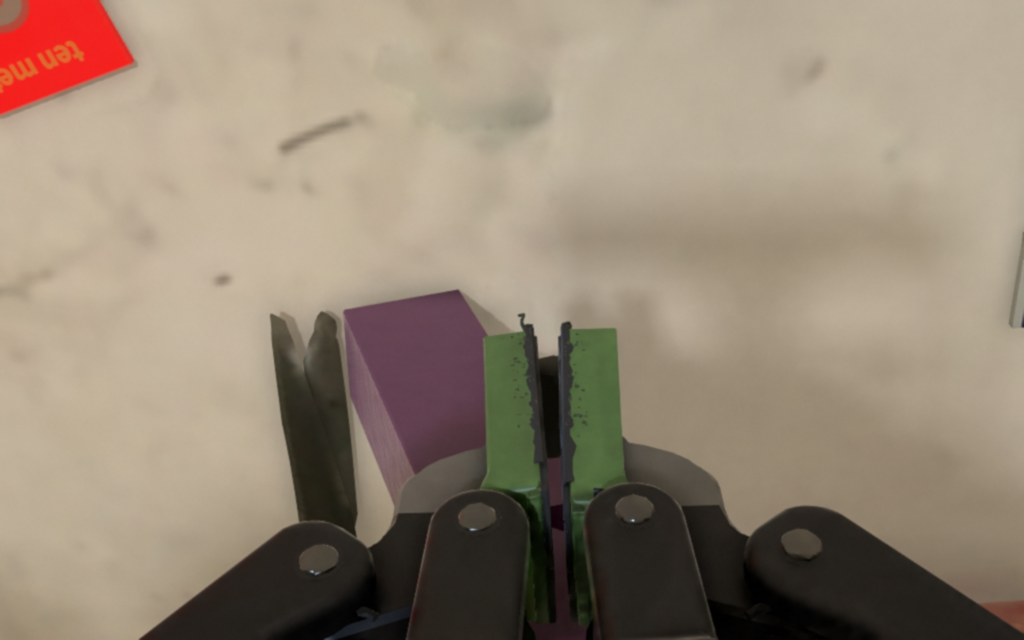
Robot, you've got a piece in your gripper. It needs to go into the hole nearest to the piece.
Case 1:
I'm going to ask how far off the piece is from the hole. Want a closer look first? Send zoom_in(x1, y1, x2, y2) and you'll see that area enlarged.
zoom_in(390, 340, 690, 640)
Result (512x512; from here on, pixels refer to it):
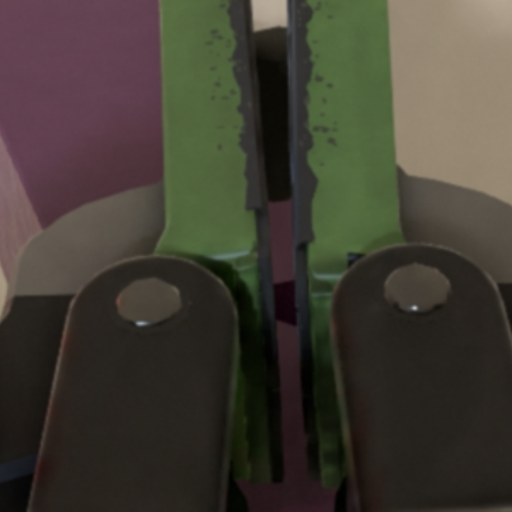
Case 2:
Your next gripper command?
Tilt the piece's tail end 7° toward the viewer, pivoting on its leading end. Shift the piece 0.0028 m to the right and 0.0018 m away from the viewer. Then push it straight in.
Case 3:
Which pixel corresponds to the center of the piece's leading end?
(273, 192)
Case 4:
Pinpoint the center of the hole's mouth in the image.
(295, 302)
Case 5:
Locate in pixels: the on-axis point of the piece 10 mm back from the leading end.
(276, 102)
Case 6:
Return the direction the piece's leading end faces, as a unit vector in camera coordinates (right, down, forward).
[-0.02, 0.90, 0.44]
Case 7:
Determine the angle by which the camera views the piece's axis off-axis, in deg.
57
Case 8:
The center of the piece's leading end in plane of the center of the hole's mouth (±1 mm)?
no
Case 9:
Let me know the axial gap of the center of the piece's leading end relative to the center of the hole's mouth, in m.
0.0157
